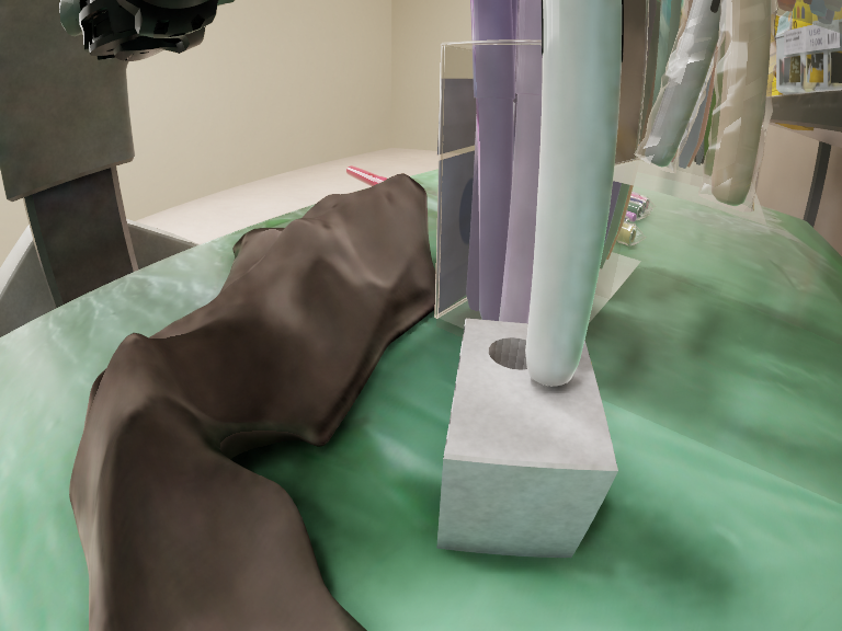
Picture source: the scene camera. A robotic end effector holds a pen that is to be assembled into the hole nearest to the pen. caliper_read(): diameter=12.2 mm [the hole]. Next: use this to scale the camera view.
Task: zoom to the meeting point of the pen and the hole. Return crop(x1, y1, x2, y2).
crop(460, 180, 790, 510)
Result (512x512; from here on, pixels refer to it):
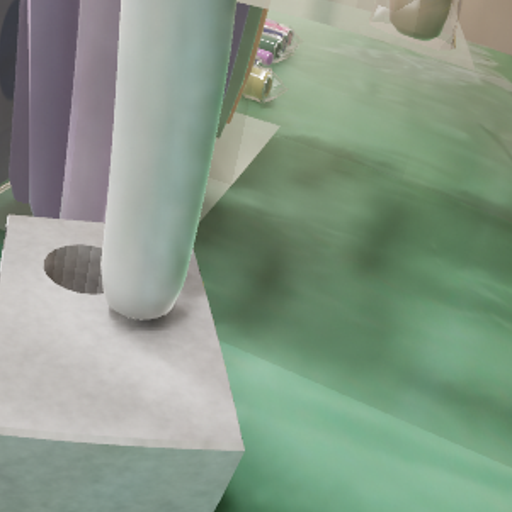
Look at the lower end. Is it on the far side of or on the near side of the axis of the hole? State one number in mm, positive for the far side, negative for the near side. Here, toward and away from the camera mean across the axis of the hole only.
-8.2
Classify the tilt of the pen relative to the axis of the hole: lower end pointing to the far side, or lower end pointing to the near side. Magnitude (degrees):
far side, 2°
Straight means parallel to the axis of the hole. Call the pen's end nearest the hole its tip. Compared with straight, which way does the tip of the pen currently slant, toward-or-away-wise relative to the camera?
Away from the camera
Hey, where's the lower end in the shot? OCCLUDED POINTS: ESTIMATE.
[137, 304]
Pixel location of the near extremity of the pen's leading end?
[134, 327]
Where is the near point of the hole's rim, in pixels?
[80, 293]
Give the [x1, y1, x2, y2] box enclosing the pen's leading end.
[102, 282, 172, 327]
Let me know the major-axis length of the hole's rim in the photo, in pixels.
87 px
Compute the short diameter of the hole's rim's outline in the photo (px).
49 px
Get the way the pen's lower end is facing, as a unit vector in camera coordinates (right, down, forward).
[0.03, 0.85, 0.52]
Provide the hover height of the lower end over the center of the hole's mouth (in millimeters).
1.4 mm
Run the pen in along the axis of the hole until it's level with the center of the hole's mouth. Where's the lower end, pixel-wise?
[135, 312]
